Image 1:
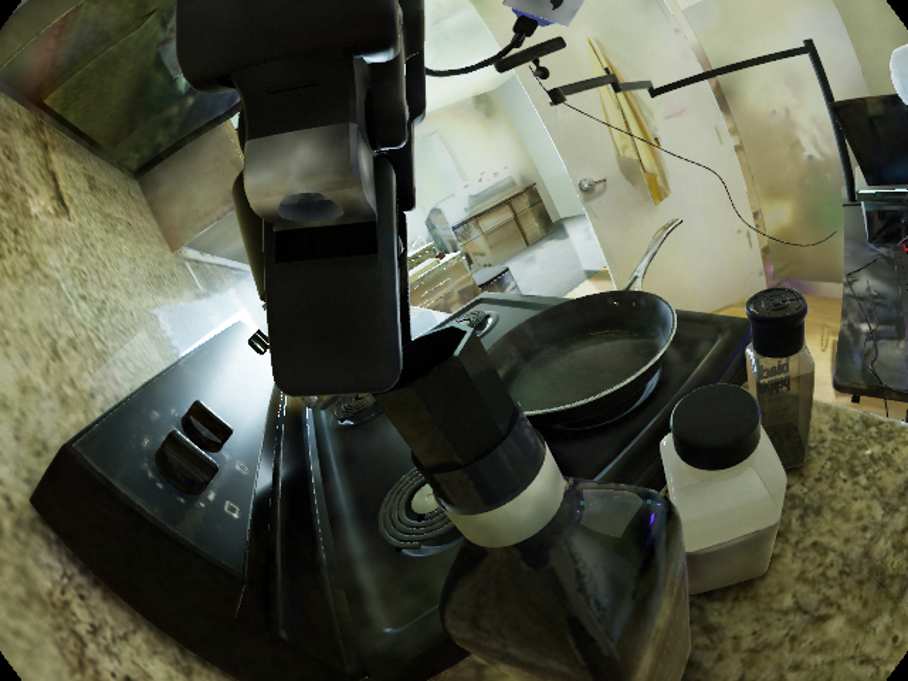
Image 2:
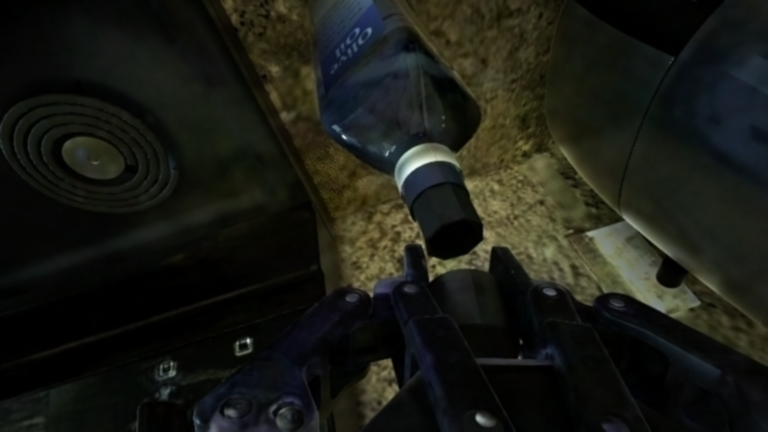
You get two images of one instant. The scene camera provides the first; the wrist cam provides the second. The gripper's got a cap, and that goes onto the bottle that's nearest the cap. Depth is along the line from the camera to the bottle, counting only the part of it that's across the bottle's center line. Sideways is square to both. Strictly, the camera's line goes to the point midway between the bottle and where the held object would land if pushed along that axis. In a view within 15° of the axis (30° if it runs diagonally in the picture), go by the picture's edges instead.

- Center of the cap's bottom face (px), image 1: (332, 276)
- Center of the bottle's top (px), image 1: (417, 356)
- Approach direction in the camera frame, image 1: [0.47, 0.82, 0.33]
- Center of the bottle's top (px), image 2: (454, 240)
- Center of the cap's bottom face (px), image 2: (463, 298)
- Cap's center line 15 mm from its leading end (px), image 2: (468, 329)
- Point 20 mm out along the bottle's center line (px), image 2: (470, 278)
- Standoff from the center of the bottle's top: 23.7 mm
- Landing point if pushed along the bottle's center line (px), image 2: (445, 251)
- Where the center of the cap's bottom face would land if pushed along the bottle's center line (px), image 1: (389, 367)
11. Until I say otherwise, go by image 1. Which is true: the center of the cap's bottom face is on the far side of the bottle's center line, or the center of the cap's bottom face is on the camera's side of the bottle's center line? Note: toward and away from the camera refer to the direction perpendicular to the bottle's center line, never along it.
Far side
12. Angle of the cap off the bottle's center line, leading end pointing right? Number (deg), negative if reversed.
-12
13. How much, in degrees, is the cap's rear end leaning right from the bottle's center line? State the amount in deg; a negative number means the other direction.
+12
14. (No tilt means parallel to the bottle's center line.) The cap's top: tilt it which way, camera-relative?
Toward the camera.
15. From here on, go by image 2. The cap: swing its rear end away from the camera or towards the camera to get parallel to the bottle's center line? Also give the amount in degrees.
14° away
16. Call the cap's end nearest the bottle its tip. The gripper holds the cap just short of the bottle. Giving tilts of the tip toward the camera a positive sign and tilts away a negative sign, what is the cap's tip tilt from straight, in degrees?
-14°
